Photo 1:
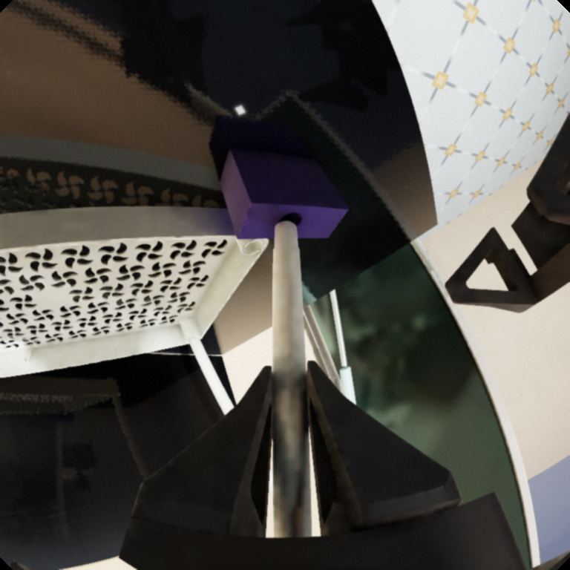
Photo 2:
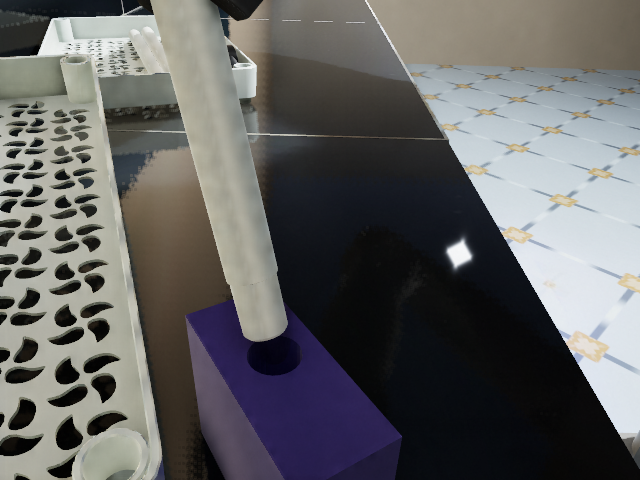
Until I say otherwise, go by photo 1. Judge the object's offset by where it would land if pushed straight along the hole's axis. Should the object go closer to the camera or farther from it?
Farther

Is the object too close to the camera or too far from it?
Too close

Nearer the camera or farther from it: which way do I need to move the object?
Farther from it.

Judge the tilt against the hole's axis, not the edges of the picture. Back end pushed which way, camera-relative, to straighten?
Away from the camera.

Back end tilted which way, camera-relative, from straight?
Toward the camera.

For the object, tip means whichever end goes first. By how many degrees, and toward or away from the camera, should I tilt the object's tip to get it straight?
9.5 degrees, toward the camera.

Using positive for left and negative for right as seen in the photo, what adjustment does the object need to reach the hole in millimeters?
-4 mm

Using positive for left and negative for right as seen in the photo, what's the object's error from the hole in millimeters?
+4 mm

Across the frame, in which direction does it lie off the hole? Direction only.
left

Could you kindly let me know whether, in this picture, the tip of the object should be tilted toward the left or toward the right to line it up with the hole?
The tip should be tilted toward the left.
